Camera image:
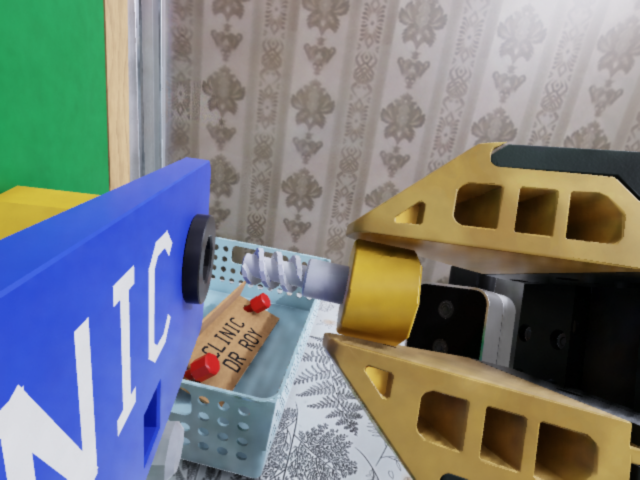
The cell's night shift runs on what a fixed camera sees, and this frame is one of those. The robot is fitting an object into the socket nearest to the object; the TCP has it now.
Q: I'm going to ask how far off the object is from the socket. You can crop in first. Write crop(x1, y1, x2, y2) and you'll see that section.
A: crop(180, 130, 390, 340)
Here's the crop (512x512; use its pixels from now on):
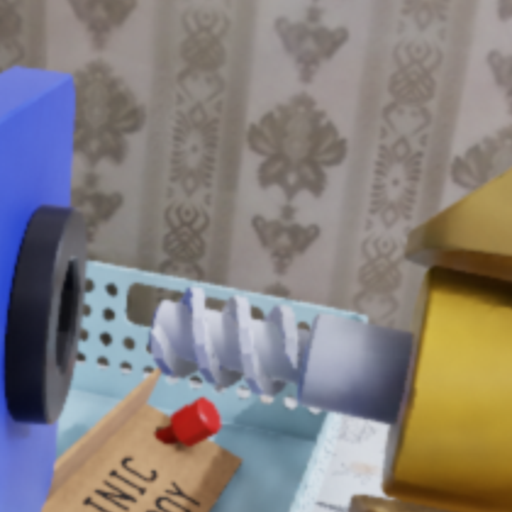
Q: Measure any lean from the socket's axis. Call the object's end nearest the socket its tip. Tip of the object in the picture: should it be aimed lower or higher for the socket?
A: lower
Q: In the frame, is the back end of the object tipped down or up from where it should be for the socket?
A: down
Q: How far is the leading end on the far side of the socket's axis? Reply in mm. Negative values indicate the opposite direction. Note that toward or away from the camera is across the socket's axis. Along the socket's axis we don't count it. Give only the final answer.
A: -0.9
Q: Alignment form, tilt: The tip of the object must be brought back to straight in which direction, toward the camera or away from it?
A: The tip must be brought back 10° toward the camera.
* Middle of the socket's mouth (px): [68, 315]
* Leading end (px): [156, 325]
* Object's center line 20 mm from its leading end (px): [332, 363]
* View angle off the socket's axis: 82°
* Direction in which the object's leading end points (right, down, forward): [-0.98, -0.21, 0.04]
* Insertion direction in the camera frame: [-0.98, -0.11, -0.15]
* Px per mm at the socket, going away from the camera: 1.4
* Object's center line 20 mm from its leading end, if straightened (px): [333, 342]
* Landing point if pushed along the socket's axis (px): [66, 317]
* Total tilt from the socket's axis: 12°
